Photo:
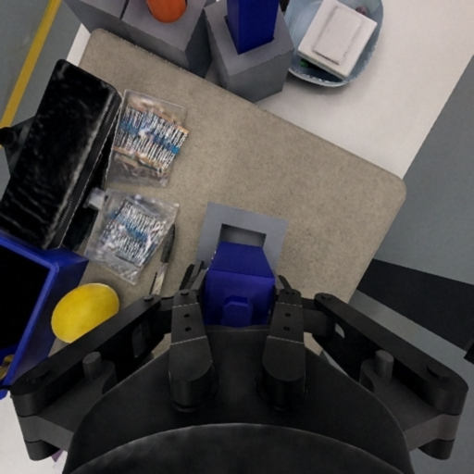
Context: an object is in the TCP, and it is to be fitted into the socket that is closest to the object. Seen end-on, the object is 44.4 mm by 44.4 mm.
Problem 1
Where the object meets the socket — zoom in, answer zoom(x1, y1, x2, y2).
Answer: zoom(180, 180, 340, 340)
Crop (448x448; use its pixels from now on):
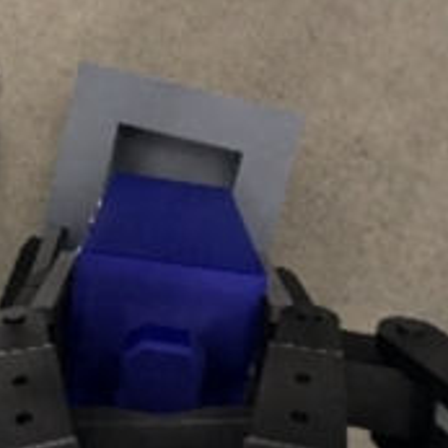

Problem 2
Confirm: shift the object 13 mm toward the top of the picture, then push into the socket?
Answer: No. Swing the object's rear end 8 degrees toward the top of the picture, pivoting on its leading end. Roll it 5 degrees clockwise, as seen from its rear end. Then make that move, and push it straight in.

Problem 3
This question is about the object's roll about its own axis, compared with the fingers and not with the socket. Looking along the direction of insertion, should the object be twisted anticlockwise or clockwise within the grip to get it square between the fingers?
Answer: anticlockwise

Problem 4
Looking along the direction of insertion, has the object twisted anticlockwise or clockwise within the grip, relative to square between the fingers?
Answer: clockwise

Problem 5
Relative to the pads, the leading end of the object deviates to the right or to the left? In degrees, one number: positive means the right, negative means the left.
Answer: 1

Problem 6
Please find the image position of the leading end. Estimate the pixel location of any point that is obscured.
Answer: (163, 235)

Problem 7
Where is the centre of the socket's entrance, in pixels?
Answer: (165, 199)

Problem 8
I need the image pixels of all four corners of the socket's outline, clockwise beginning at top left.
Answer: (118, 121), (243, 152), (212, 275), (89, 245)

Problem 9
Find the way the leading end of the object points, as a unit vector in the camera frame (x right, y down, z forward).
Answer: [0.02, -0.21, 0.98]

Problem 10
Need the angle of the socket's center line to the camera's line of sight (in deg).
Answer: 8 degrees

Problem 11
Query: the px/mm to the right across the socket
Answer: 2.6

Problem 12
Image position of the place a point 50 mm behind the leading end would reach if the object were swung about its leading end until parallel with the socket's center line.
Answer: (160, 272)

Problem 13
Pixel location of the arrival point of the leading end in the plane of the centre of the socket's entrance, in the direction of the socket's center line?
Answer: (163, 232)
